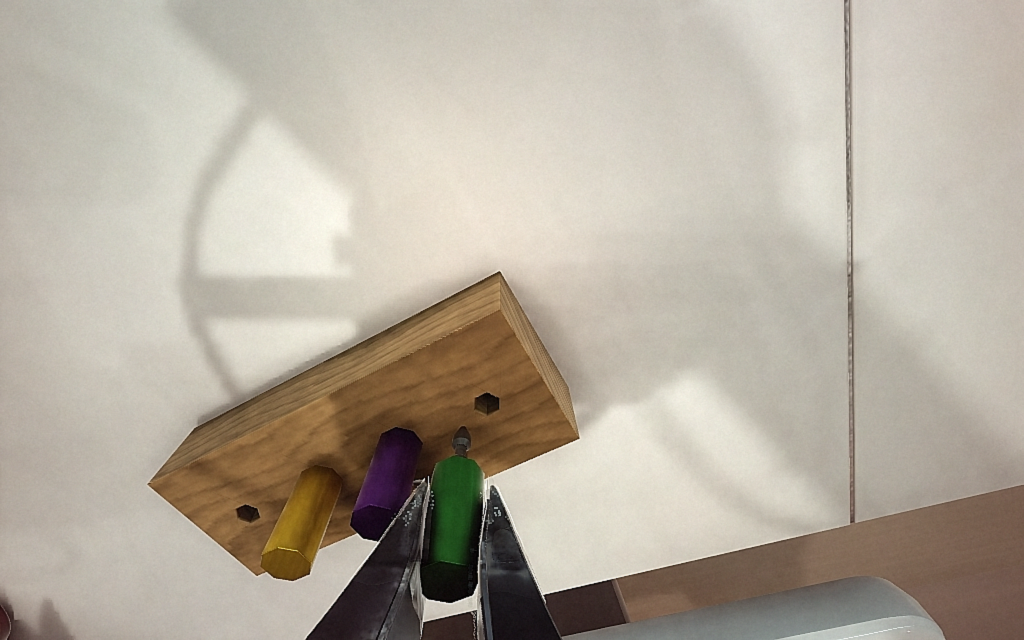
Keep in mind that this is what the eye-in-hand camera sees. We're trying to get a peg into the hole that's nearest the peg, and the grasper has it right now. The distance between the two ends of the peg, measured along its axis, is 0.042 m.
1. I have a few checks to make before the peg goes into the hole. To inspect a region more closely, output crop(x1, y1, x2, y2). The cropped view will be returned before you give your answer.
crop(380, 320, 570, 510)
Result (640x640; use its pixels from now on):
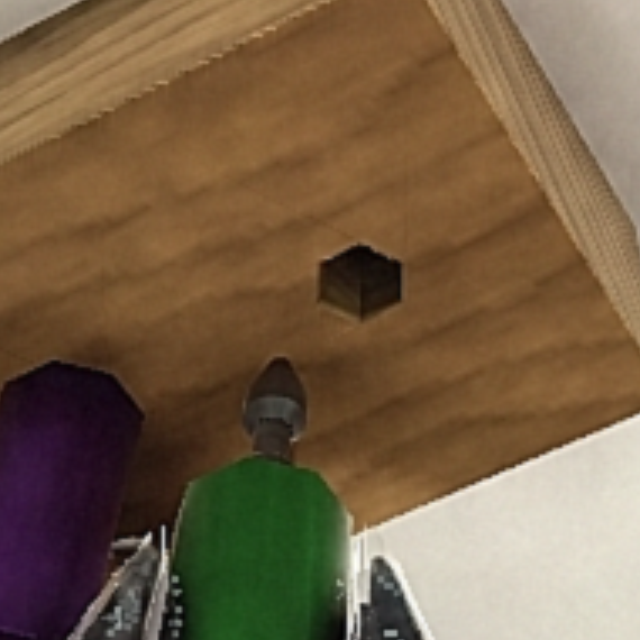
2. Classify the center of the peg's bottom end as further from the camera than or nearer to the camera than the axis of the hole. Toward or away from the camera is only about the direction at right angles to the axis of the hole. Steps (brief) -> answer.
Leading end at (280, 364), hole at (360, 283)
Gap along the axis ≈ 3.7 mm
Pushed straight in, it lands at (283, 333)
Its miss has a component of 54.1 px further from the camera
Scale that way ≈ 10.67 px/mm
Offset = 54.1 / 10.67 = 5.1 mm
Answer: further
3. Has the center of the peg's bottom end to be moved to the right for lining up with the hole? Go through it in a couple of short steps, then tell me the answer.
Leading end at (280, 364), hole at (360, 283)
Gap along the axis ≈ 3.7 mm
Pushed straight in, it lands at (283, 333)
Its miss has a component of 73.2 px to the left
Scale that way ≈ 13.21 px/mm
Offset = 73.2 / 13.21 = 5.5 mm
Answer: yes
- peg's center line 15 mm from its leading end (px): (264, 510)
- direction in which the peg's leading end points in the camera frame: [-0.01, -0.45, 0.89]
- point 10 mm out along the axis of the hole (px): (357, 369)
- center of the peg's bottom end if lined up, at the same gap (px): (359, 313)
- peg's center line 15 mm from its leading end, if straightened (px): (266, 510)
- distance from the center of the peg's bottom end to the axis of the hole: 7.5 mm
